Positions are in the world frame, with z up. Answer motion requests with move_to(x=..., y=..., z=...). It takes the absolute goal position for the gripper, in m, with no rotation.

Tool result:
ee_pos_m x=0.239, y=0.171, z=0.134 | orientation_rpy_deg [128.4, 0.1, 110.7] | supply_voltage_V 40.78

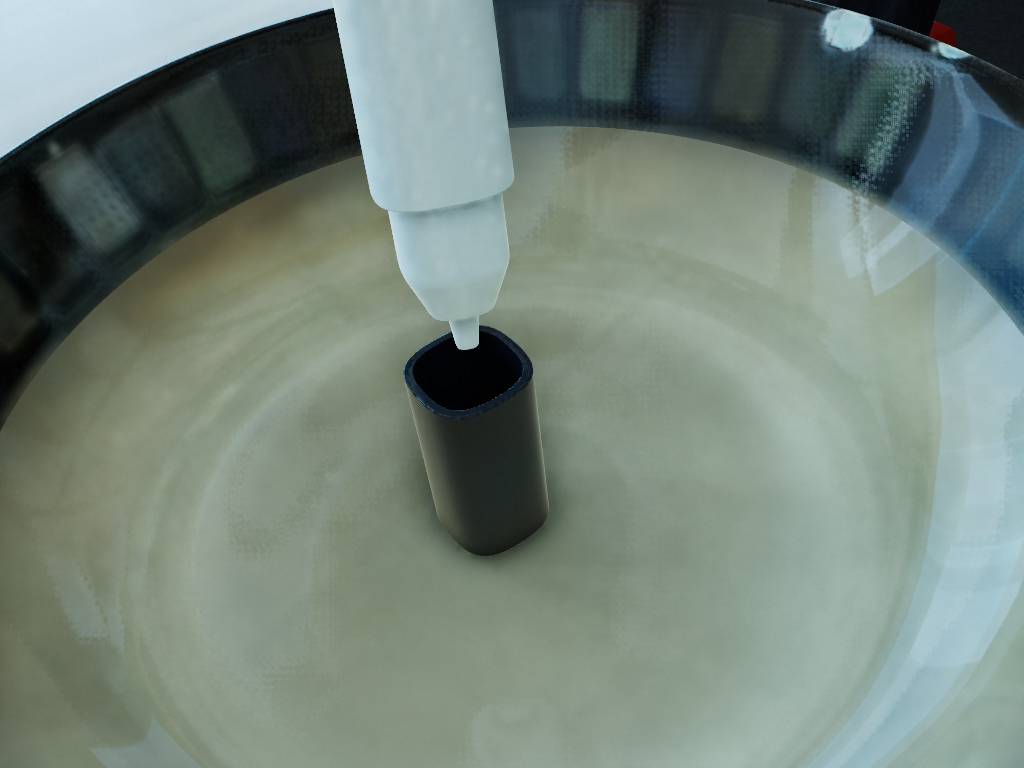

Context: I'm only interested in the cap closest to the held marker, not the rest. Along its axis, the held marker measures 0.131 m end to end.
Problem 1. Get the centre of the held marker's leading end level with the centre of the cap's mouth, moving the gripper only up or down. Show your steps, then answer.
Now at x=0.239, y=0.171, z=0.134
Move by x=0.000, y=0.000, z=-0.008
x: 0.239 + 0.000 = 0.239
y: 0.171 + 0.000 = 0.171
z: 0.134 - 0.008 = 0.126
Final answer: move_to(x=0.239, y=0.171, z=0.126)
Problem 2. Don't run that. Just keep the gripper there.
move_to(x=0.239, y=0.171, z=0.134)
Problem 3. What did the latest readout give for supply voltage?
40.78 V
